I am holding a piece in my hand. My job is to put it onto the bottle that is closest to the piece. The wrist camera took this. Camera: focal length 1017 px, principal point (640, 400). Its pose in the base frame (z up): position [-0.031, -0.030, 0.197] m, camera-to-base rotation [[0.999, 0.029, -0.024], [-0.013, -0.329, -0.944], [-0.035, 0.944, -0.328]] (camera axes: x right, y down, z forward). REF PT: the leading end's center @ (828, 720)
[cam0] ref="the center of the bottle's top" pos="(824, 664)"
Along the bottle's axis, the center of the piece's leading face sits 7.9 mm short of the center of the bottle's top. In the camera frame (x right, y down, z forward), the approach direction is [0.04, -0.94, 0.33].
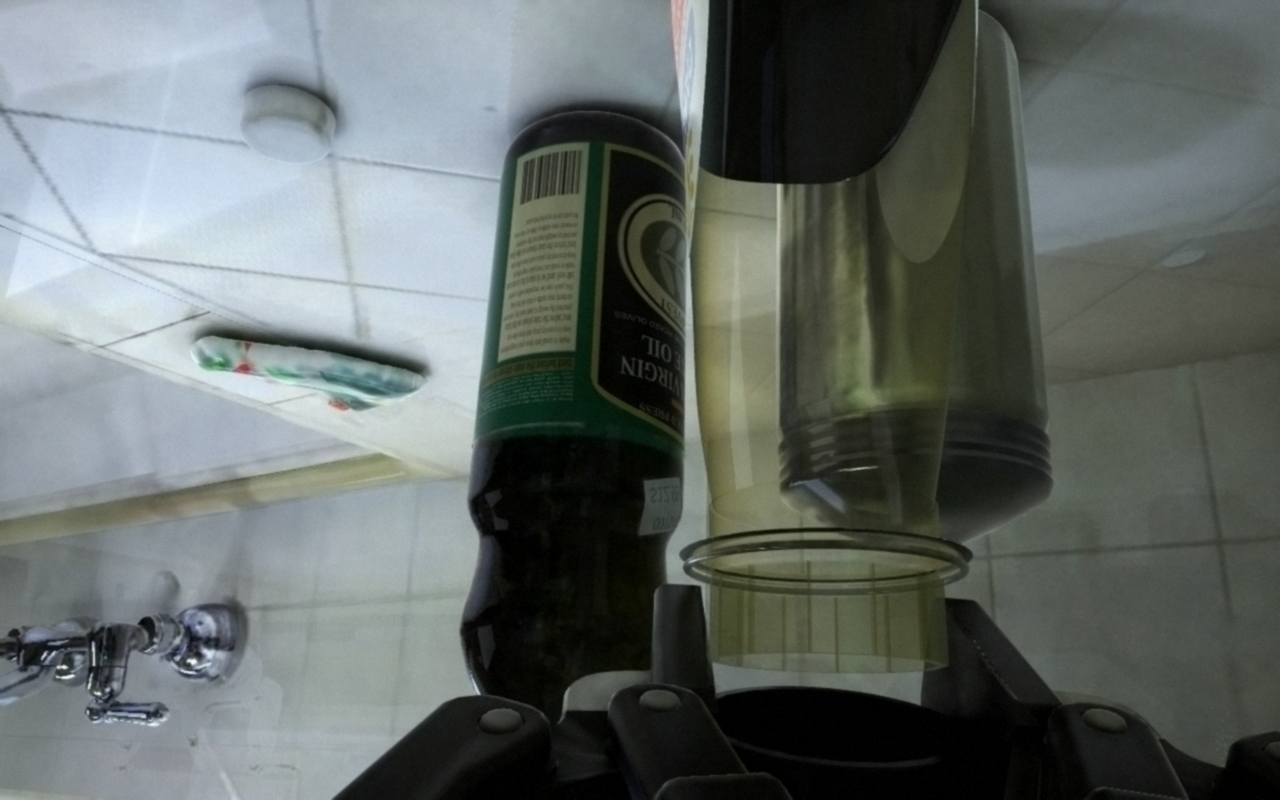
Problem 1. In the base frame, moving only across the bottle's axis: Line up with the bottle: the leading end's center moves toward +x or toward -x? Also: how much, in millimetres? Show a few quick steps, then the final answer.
Move to the right ≈ -0.3 mm, along [0.99, 0.16, 0.00]
Move away from the viewer ≈ 0.4 mm, along [0.16, -0.99, 0.00]
x: -0.3 × 0.99 + 0.4 × 0.16 = -0.2 mm
So: -x, 0.2 mm
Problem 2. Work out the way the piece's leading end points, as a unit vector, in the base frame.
[0.02, 0.30, -0.95]
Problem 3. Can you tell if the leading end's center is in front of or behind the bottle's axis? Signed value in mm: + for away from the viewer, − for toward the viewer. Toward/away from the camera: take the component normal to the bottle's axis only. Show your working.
Leading end at (828, 720), bottle at (824, 664)
Gap along the axis ≈ 7.9 mm
Pushed straight on, it lands at (826, 664)
Its miss has a component of 0.2 px toward the viewer
Scale that way ≈ 0.6 px/mm
Offset = 0.2 / 0.6 = 0.3 mm
So: -0.3
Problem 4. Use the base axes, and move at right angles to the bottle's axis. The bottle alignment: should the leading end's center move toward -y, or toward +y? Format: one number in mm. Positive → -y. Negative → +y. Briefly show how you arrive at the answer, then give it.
Move to the right ≈ -0.3 mm, along [0.99, 0.16, 0.00]
Move away from the viewer ≈ 0.4 mm, along [0.16, -0.99, 0.00]
y: -0.3 × 0.16 + 0.4 × -0.99 = -0.4 mm
So: 0.4
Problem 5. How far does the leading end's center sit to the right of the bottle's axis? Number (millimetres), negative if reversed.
0.3
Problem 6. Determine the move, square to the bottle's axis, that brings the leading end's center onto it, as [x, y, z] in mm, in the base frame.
[-0.2, -0.4, 0.0]
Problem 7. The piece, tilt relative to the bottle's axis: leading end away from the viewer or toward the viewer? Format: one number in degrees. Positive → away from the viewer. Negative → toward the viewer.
-17
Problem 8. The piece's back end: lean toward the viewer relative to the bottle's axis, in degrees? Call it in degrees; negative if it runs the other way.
-17
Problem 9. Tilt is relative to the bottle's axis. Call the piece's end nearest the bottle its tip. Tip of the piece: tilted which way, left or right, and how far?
4° to the right
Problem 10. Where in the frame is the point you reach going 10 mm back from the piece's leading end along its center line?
(824, 789)
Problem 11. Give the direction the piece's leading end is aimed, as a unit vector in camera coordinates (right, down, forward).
[0.05, -1.00, 0.03]
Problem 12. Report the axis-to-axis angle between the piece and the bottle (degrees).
18 deg
